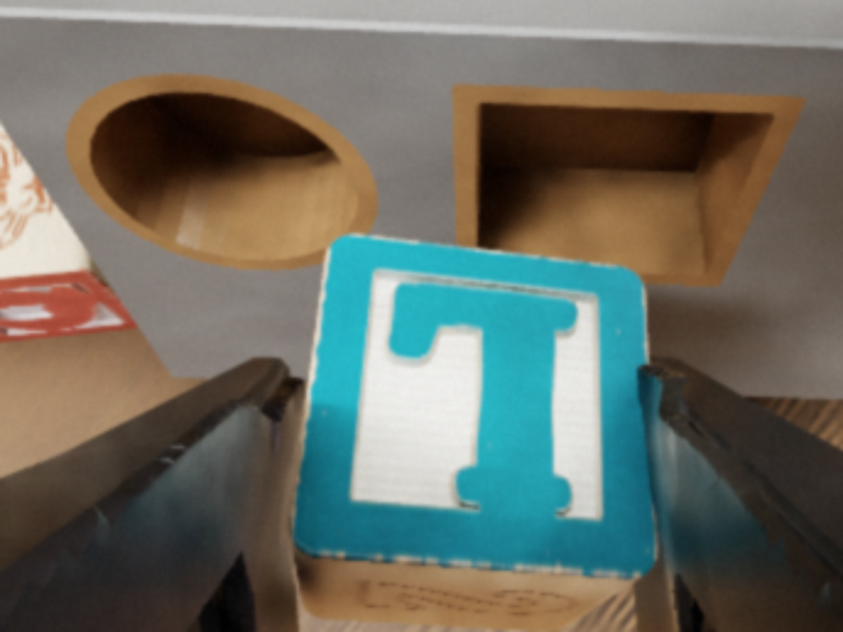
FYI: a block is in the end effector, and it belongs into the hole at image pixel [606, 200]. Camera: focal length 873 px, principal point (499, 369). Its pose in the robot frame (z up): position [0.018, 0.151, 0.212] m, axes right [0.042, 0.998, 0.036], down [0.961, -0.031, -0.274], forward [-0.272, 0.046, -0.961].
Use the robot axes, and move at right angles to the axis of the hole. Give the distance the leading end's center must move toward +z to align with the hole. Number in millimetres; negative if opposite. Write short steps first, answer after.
Move to the right ≈ 15.8 mm, along [0.06, 1.00, 0.08]
Move further from the camera ≈ 3.4 mm, along [0.20, 0.07, -0.98]
z: 15.8 × 0.08 + 3.4 × -0.98 = -2.1 mm
Answer: -2.1

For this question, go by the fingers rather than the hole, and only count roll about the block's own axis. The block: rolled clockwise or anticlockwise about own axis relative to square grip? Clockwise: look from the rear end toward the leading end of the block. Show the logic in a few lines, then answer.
Across its leading end, its midline runs from (332, 306) to (600, 335)
Square in the fingers, that would run from (333, 316) to (604, 326)
So it's rolled about 9° clockwise
Answer: clockwise

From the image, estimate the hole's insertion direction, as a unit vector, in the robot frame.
[-0.98, 0.07, -0.20]

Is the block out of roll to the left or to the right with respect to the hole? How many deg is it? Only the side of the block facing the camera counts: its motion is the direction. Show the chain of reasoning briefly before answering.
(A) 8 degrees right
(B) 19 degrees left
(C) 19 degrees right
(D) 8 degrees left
Across its leading end, its midline runs from (332, 306) to (600, 335)
Matched to the hole, that would run from (333, 316) to (604, 326)
So it's rolled about 8° to the right
Answer: A

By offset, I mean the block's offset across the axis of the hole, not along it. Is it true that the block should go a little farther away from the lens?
Yes

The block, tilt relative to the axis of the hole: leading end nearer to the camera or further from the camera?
nearer

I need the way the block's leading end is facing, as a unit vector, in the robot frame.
[-0.98, 0.08, -0.16]

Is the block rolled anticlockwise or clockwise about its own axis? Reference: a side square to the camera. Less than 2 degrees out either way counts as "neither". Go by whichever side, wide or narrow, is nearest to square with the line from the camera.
clockwise

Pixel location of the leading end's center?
(469, 321)

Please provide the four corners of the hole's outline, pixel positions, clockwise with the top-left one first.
(476, 102), (775, 113), (706, 276), (475, 268)

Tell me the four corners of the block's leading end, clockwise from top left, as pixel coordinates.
(332, 228), (642, 265), (568, 388), (331, 365)

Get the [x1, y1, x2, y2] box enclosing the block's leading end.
[331, 228, 642, 388]

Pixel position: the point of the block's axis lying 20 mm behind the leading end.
(460, 496)

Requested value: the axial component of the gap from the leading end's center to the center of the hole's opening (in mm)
19.1 mm

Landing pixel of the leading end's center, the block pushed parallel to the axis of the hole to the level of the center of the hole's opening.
(475, 184)

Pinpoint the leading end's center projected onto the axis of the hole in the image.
(612, 336)

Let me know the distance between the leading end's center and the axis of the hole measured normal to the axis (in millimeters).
16.2 mm
